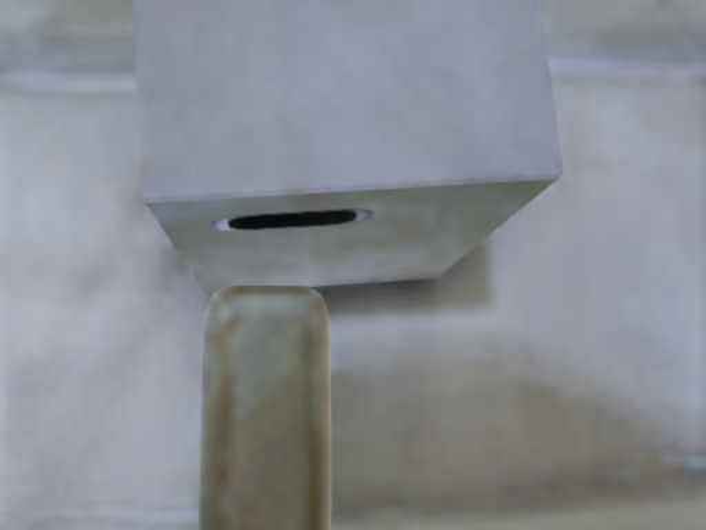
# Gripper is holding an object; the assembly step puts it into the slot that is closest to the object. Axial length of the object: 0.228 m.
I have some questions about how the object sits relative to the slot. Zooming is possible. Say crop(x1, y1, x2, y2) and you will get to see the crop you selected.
crop(20, 90, 460, 530)
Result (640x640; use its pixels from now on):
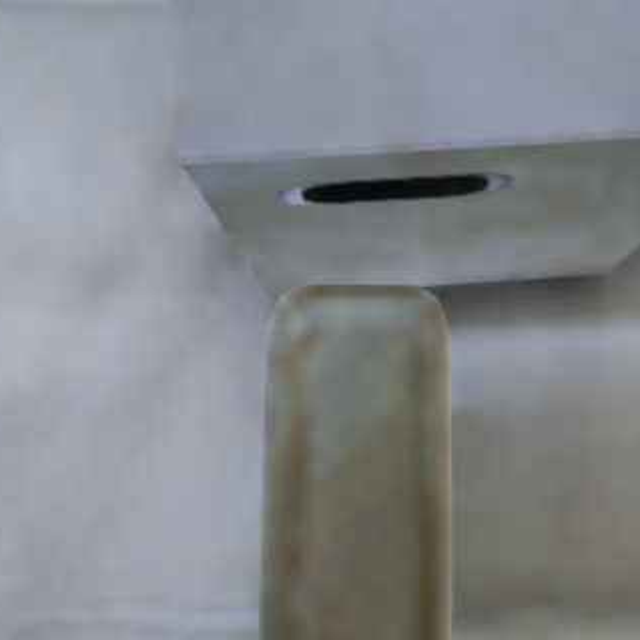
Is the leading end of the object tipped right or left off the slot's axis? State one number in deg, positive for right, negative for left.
5
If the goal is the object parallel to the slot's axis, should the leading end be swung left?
Yes
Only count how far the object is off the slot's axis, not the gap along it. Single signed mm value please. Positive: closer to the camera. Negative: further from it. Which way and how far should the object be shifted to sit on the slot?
-10
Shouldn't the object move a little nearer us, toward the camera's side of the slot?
No
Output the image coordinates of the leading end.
(359, 285)
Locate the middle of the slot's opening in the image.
(396, 190)
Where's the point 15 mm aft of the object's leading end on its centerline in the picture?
(357, 474)
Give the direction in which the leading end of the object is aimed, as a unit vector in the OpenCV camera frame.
[0.00, -0.98, 0.17]
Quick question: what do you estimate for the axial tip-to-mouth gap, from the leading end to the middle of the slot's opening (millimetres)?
10 mm
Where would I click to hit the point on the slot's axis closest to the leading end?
(404, 299)
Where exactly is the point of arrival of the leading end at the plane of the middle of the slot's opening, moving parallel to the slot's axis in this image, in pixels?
(351, 165)
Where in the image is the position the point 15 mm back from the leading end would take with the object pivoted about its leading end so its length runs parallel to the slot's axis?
(372, 473)
